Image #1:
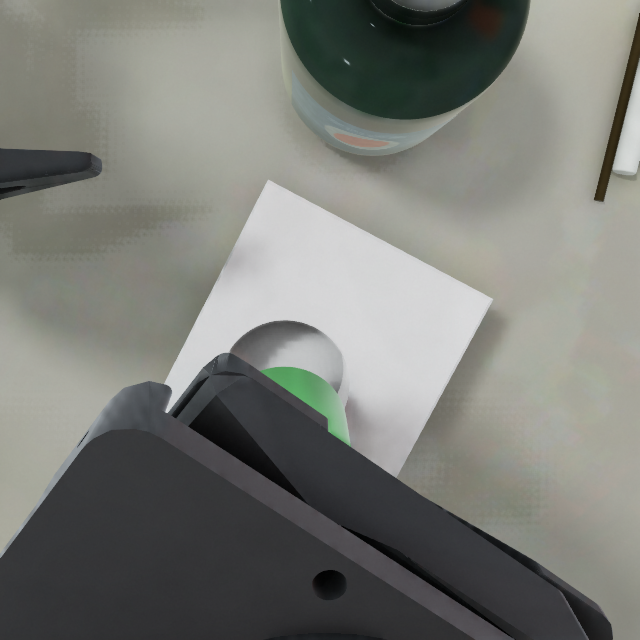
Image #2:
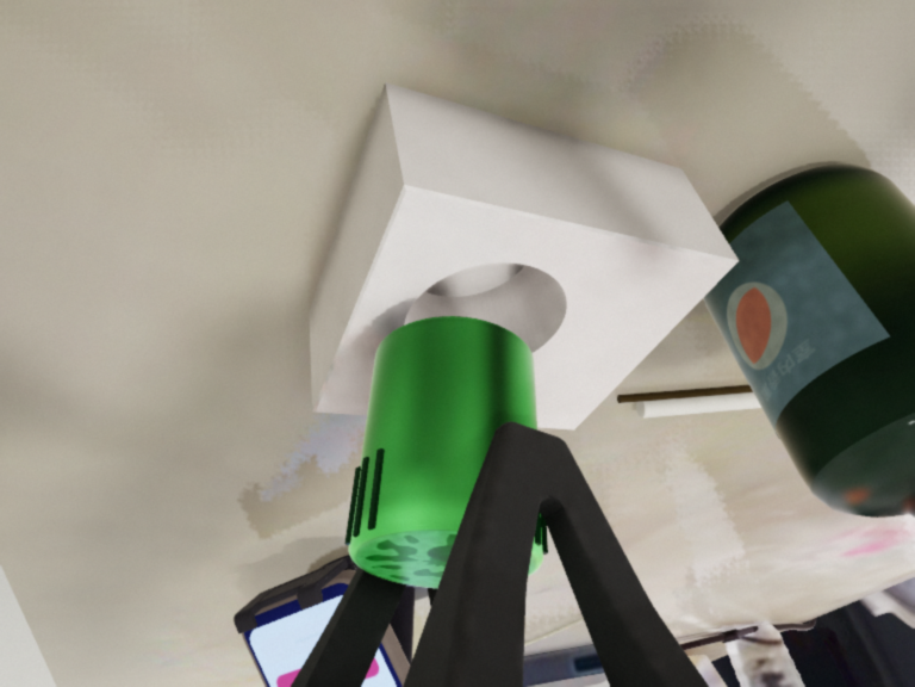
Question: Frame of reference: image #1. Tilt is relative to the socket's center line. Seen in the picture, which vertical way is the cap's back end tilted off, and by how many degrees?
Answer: Down, 12°
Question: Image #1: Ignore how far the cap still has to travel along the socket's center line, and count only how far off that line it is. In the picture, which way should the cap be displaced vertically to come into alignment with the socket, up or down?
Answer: Up
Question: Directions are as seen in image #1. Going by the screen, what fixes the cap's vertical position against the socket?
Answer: Bring it higher
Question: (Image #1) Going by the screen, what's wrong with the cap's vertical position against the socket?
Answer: It's low
